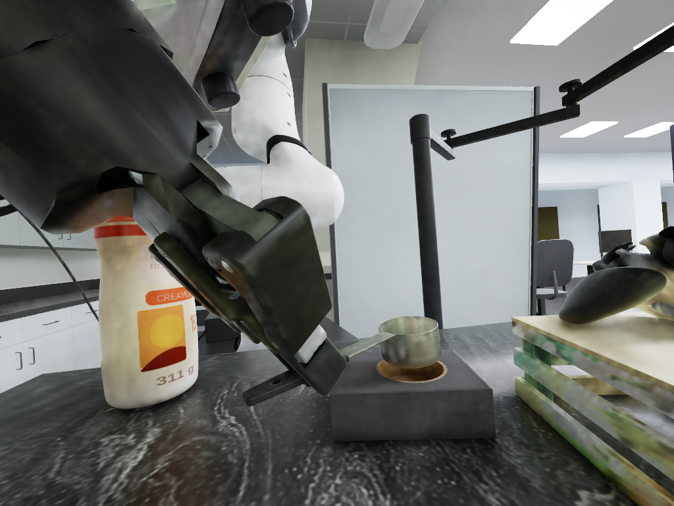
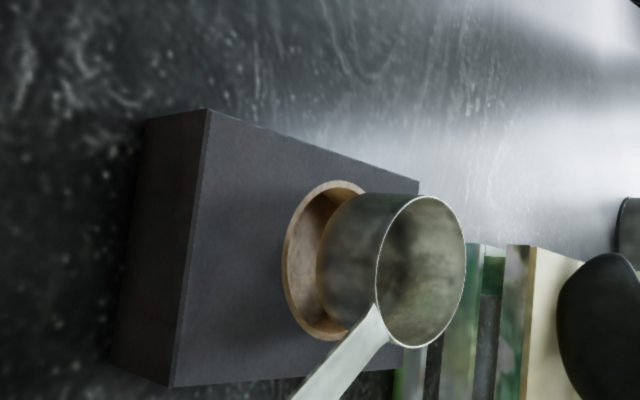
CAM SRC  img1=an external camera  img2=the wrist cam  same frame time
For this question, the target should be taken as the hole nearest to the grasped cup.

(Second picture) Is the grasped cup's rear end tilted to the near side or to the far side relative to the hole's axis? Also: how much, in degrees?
near side, 3 degrees
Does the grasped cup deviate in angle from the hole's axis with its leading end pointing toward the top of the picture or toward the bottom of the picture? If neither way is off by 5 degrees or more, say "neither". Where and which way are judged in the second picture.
neither
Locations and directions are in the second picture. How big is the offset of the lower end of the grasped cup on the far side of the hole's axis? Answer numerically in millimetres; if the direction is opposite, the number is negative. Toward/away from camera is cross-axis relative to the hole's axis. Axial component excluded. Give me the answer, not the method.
0.9
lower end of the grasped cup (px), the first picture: (411, 356)
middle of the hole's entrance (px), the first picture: (410, 367)
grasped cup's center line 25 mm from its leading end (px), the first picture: (407, 323)
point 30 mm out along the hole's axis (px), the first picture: (407, 326)
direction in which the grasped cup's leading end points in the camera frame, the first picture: [0.12, 0.99, 0.05]
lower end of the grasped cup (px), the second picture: (360, 260)
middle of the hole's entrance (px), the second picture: (339, 260)
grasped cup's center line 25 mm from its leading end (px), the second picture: (428, 272)
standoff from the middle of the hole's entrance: 7.6 mm
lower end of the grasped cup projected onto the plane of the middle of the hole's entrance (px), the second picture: (341, 259)
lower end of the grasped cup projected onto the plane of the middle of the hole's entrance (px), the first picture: (411, 367)
